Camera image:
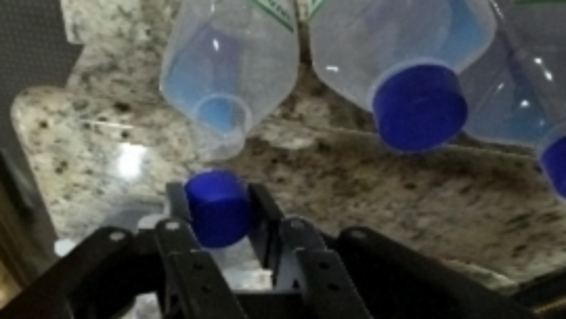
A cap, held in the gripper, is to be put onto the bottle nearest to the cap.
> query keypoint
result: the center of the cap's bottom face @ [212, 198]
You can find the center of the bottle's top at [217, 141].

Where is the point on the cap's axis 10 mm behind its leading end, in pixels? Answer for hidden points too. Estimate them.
[215, 213]
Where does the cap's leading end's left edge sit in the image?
[178, 198]
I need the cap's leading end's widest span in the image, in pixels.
69
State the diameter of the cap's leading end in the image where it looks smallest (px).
54
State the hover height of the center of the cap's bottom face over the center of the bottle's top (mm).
26.4
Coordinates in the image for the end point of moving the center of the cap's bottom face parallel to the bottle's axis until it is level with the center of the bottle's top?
[217, 155]
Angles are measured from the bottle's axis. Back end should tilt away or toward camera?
away
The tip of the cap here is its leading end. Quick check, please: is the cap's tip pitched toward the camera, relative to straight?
No
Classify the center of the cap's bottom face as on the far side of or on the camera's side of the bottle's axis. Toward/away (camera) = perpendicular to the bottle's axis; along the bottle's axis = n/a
far side
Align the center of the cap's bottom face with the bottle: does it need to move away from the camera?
no
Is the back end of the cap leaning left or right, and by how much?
Right, 11.1°
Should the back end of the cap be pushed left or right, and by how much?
Left, 11.1°
